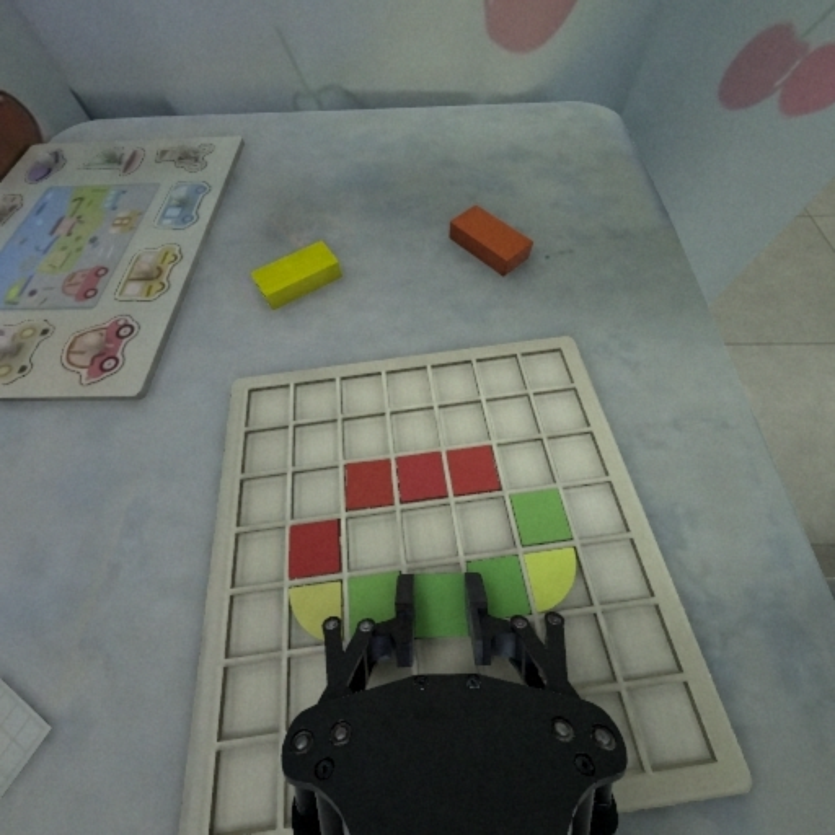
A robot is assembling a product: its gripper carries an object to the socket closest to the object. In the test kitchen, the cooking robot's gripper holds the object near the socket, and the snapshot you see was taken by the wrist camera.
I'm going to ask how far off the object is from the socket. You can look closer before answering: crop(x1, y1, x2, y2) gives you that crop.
crop(350, 520, 520, 690)
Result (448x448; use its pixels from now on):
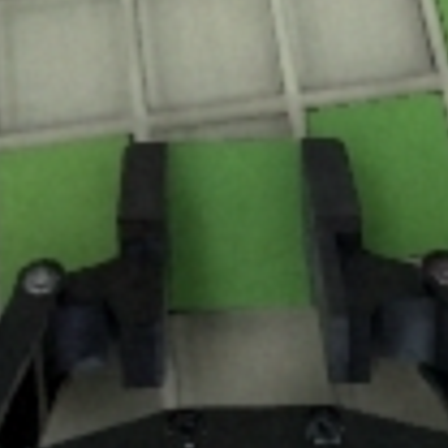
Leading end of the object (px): (235, 219)
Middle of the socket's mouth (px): (229, 200)
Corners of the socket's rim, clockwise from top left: (148, 131), (289, 110), (316, 274), (165, 296)
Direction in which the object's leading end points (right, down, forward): [0.03, 0.38, 0.92]
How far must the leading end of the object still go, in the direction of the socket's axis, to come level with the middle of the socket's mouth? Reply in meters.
Can't tell exactly when looking along the axis: about 0.000 to 0.010 m. A look from the side would settle it.
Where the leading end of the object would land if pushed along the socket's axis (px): (234, 218)
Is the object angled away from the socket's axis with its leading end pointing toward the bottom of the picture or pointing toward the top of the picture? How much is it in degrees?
Hard to tell from this view: probably between 36° up and 7° down. I'd look again from closer, or from another side.
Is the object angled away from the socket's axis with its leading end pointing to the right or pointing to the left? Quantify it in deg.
Hard to tell from this view: somewhere between 38° left and 11° right. I'd look again from closer, or from another side.
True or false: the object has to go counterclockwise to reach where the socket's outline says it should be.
True.
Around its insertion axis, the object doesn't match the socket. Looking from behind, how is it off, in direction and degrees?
Clockwise by 7°
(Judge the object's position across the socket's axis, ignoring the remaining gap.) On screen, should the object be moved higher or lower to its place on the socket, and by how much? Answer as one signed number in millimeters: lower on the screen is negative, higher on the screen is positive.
+3 mm
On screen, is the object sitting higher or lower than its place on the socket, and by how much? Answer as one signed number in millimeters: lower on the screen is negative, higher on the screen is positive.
-3 mm
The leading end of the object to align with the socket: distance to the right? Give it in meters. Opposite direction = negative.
-0.001
